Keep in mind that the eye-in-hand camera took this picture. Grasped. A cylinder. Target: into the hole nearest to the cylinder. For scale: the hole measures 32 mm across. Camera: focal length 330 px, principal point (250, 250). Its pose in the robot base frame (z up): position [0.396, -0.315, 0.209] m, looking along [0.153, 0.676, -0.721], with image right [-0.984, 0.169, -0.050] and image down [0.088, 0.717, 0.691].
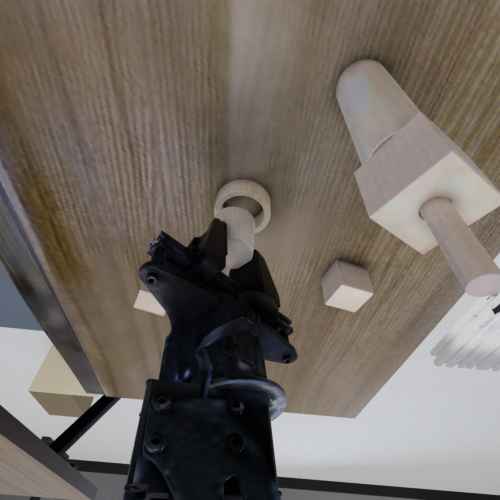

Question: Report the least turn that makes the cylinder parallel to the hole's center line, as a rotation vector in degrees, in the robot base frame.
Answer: [-1, 0, 0]
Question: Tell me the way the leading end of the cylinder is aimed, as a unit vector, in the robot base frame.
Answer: [0.00, 0.01, -1.00]
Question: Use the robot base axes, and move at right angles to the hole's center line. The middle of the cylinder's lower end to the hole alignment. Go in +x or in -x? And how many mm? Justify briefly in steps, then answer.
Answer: Move right ≈ 4.8 mm, along [-0.96, 0.29, 0.00]
Move away from the camera ≈ 2.2 mm, along [0.29, 0.96, 0.00]
x: 4.8 × -0.96 + 2.2 × 0.29 = -4.0 mm
So: -x, 4.0 mm
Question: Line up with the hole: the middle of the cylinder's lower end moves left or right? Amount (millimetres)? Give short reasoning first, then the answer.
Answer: Leading end at (234, 223), hole at (242, 214)
Gap along the axis ≈ 13.9 mm
Pushed straight in, it lands at (236, 211)
Its miss has a component of 6.5 px left
Scale that way ≈ 1.36 px/mm
Offset = 6.5 / 1.36 = 4.8 mm
So: Right, 4.8 mm
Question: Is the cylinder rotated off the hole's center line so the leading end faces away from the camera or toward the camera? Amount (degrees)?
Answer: Away, 1 deg
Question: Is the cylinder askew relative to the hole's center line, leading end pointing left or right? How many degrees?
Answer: 0 deg
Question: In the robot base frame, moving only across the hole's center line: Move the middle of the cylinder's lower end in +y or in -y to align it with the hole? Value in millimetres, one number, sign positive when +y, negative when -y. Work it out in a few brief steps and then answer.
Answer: Move right ≈ 4.8 mm, along [-0.96, 0.29, 0.00]
Move away from the camera ≈ 2.2 mm, along [0.29, 0.96, 0.00]
y: 4.8 × 0.29 + 2.2 × 0.96 = 3.5 mm
So: 3.5
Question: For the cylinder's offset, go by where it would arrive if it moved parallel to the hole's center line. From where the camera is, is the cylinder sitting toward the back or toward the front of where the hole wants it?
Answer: front
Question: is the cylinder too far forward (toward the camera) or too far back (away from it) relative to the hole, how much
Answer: too far forward, 2.2 mm
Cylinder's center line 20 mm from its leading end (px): (231, 242)
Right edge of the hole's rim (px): (264, 217)
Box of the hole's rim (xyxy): [219, 196, 264, 231]
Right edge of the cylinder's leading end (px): (255, 225)
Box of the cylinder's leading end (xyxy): [213, 206, 255, 239]
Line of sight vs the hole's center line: 38 deg
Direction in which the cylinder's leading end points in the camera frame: [0.05, -0.68, 0.73]
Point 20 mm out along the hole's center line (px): (240, 232)
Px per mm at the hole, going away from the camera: 1.1
